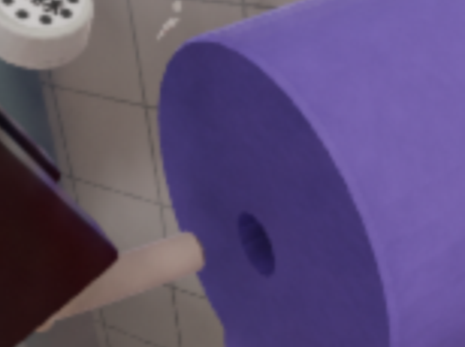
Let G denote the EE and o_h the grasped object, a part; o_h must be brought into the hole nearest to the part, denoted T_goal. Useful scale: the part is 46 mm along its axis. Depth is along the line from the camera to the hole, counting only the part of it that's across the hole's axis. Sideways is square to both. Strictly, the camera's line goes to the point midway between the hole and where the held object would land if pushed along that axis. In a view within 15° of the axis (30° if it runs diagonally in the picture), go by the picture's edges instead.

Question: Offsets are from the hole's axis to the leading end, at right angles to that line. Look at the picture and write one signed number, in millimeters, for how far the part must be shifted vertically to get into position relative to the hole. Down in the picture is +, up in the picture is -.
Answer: +1.9 mm
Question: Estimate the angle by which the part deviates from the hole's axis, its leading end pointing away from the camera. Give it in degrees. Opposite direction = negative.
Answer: 3
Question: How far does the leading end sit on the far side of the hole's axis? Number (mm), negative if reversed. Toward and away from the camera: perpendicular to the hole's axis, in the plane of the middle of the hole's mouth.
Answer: 1.9
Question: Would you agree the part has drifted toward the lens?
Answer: No
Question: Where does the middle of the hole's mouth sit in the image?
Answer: [255, 244]
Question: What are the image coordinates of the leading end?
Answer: [197, 249]
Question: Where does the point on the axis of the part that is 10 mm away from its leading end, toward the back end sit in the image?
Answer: [103, 281]
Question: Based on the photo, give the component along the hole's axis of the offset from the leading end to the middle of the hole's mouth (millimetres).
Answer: 5.1 mm
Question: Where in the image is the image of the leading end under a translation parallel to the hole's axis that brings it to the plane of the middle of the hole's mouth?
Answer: [241, 230]
